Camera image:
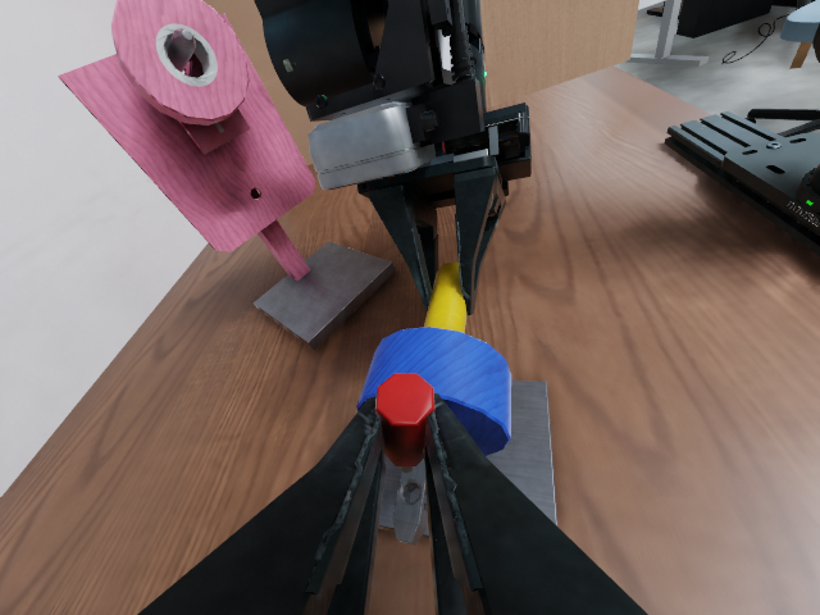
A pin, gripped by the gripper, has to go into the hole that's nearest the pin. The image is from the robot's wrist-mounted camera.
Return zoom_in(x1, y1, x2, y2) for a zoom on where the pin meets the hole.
zoom_in(330, 420, 460, 550)
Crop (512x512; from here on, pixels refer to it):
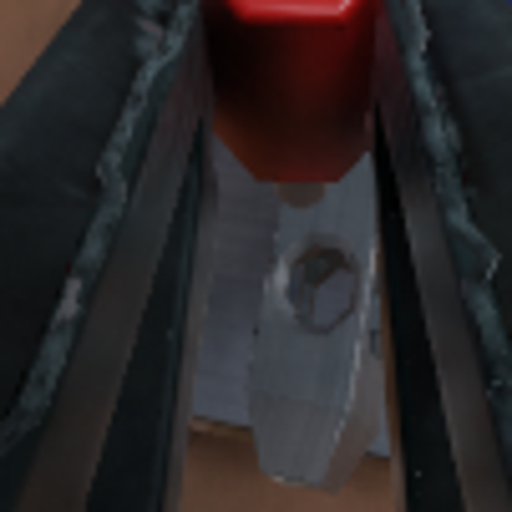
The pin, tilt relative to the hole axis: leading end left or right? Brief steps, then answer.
Leading end at (302, 196)
30 mm back along its center line: (299, 73)
If it were straight, that would be at (190, 77)
The difference has a component of 104.6 px right
At about 11.86 px/mm, that's 104.6 / 11.86 = 8.8 mm
Its rear end leans asin(8.8 / 30) = 17° that way, so its leading end points left
=> left
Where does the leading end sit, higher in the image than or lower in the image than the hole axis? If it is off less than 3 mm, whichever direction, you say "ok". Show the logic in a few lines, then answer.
Leading end at (302, 196), hole at (316, 281)
Gap along the axis ≈ 10.5 mm
Pushed straight in, it lands at (333, 229)
Its miss has a component of 50.4 px up in the image
Scale that way ≈ 10.88 px/mm
Offset = 50.4 / 10.88 = 4.6 mm
=> higher
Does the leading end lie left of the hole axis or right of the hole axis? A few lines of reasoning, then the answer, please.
Leading end at (302, 196), hole at (316, 281)
Gap along the axis ≈ 10.5 mm
Pushed straight in, it lands at (333, 229)
Its miss has a component of 16.6 px right
Scale that way ≈ 9.49 px/mm
Offset = 16.6 / 9.49 = 1.7 mm
=> right
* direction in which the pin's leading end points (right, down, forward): [0.00, 0.69, 0.72]
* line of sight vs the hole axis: 22°
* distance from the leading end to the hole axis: 4.9 mm
